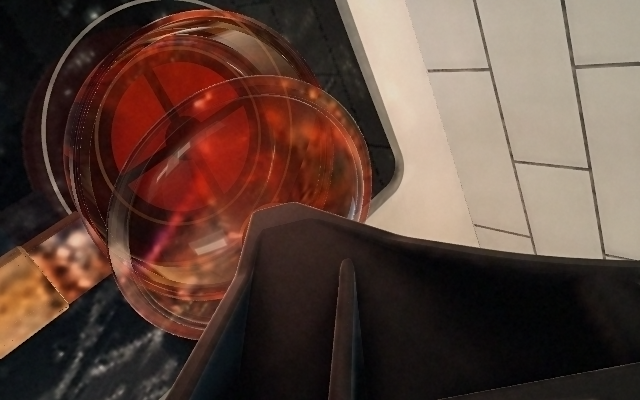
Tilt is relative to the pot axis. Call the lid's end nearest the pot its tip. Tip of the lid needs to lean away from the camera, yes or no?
No

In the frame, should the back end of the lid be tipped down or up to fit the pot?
up

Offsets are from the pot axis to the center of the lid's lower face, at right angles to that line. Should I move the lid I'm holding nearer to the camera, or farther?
I should move it nearer.

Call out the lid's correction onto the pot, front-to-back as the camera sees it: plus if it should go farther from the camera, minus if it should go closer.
-6.5 mm

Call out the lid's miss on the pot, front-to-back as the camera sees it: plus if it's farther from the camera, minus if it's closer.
+6.5 mm

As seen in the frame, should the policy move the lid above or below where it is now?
Above

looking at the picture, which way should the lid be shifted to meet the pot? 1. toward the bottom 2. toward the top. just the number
2
